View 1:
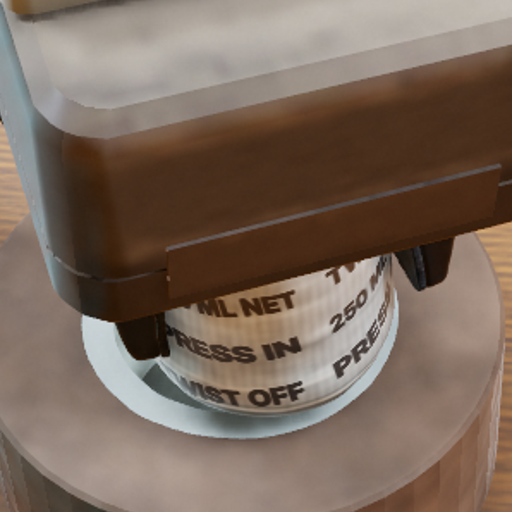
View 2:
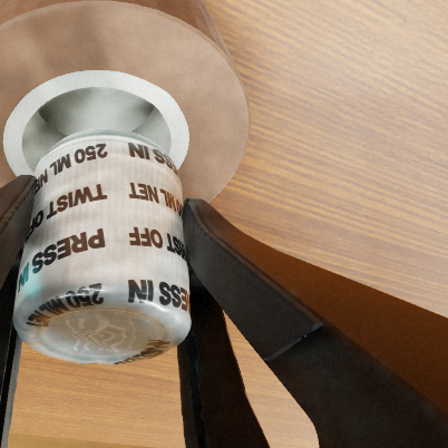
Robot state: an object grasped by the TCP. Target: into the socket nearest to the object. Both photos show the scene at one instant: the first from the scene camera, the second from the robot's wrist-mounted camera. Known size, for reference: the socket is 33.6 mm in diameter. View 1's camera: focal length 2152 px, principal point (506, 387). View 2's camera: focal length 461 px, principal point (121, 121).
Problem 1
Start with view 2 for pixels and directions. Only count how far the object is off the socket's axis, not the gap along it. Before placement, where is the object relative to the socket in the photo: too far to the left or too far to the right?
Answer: It's too far to the right.

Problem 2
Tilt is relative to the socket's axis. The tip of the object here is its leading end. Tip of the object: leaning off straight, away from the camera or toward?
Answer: Toward

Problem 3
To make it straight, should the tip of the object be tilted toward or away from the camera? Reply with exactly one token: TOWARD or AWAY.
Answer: AWAY

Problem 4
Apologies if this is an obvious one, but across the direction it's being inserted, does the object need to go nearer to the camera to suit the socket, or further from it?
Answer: nearer

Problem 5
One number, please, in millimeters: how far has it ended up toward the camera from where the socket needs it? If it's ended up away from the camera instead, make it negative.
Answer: -5.3 mm

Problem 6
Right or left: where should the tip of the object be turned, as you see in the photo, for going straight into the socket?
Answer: left
